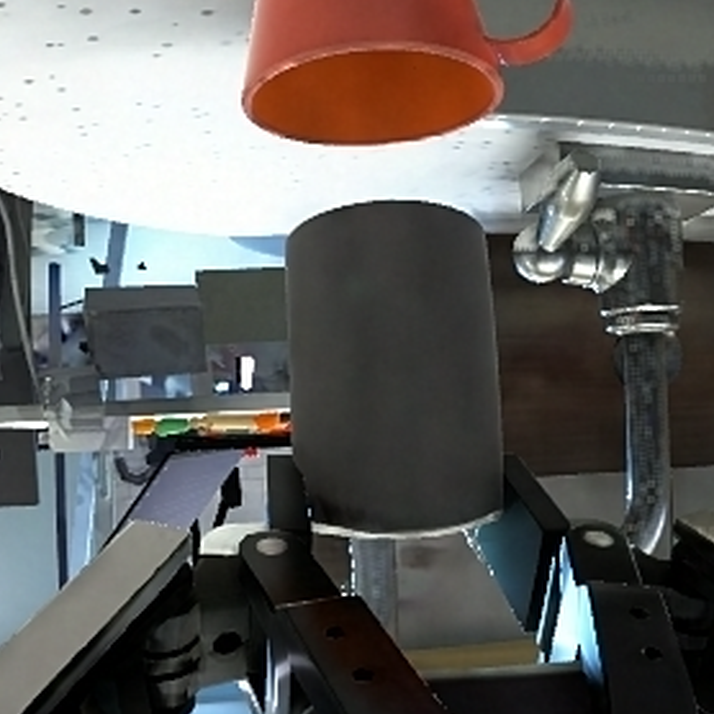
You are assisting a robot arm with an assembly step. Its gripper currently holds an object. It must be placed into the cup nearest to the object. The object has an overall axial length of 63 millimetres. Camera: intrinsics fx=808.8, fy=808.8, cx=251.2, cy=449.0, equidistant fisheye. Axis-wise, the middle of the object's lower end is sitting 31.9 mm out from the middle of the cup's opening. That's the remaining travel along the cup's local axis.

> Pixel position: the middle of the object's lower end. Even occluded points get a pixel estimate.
[385, 241]
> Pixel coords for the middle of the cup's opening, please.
[373, 103]
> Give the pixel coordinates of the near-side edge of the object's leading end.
[381, 197]
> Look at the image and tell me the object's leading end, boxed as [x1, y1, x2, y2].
[284, 197, 484, 276]
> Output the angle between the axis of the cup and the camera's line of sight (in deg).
67
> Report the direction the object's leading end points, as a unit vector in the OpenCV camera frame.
[-0.02, -0.99, 0.15]
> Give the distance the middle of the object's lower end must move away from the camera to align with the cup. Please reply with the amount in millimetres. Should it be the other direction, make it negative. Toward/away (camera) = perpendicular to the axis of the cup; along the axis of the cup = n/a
-1
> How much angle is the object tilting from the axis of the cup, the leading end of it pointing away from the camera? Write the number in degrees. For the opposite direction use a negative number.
10
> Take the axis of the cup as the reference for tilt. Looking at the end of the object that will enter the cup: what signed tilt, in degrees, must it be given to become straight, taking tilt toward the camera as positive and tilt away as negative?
10°
